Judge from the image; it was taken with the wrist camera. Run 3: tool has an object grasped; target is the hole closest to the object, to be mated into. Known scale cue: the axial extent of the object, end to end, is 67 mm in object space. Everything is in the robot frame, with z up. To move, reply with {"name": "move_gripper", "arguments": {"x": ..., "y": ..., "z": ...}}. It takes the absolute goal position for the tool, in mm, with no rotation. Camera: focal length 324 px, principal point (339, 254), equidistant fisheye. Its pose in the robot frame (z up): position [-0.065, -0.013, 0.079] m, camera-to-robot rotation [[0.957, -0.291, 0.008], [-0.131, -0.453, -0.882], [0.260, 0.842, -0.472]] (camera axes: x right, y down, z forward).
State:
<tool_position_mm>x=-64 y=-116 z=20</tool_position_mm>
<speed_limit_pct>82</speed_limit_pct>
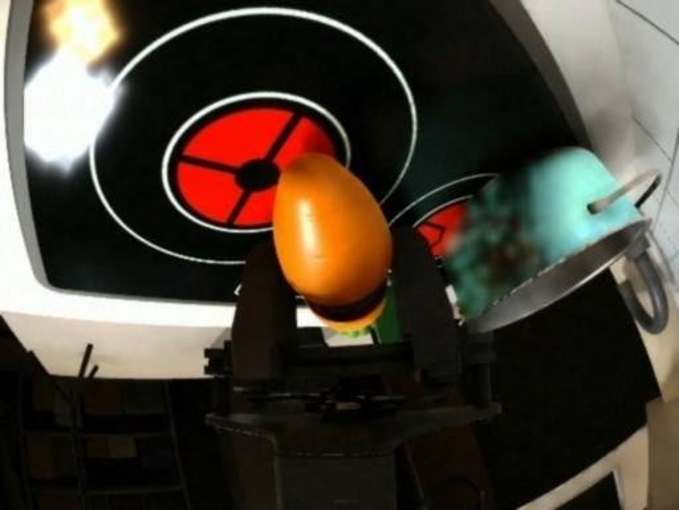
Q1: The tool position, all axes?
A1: x=-64 y=-116 z=20
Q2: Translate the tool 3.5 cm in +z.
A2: {"name": "move_gripper", "arguments": {"x": -64, "y": -116, "z": 55}}
